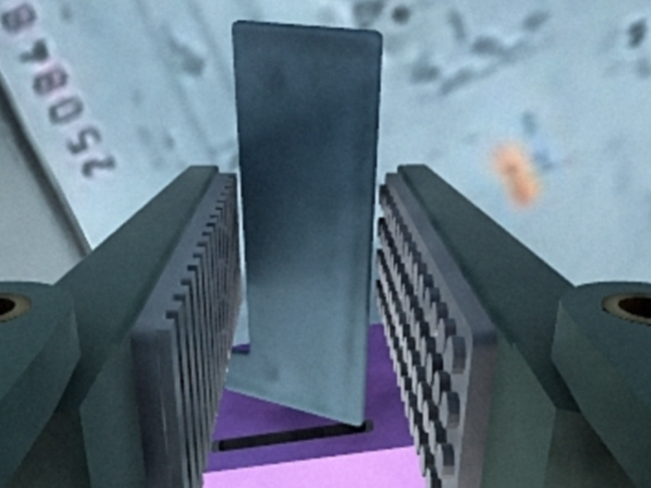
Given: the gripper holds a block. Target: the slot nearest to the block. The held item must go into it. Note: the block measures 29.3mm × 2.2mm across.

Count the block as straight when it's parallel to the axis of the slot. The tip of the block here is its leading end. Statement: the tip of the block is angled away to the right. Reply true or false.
false
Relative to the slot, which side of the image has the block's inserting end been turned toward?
Left
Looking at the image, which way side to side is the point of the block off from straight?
Left
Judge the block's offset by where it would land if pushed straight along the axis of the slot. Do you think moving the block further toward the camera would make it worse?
Yes
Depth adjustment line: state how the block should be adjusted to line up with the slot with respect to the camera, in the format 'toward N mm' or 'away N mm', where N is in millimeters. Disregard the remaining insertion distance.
away 2 mm
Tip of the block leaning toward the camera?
Yes
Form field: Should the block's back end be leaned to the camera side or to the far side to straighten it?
The back end should be leaned 10° to the camera side.
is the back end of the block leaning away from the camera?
yes
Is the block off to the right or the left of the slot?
It's off to the right.
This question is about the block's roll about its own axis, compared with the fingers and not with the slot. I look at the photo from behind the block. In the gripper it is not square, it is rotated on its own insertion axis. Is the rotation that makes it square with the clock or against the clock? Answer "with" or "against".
against
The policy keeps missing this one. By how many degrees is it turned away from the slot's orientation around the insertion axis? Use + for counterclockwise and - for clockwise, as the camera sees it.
-25°
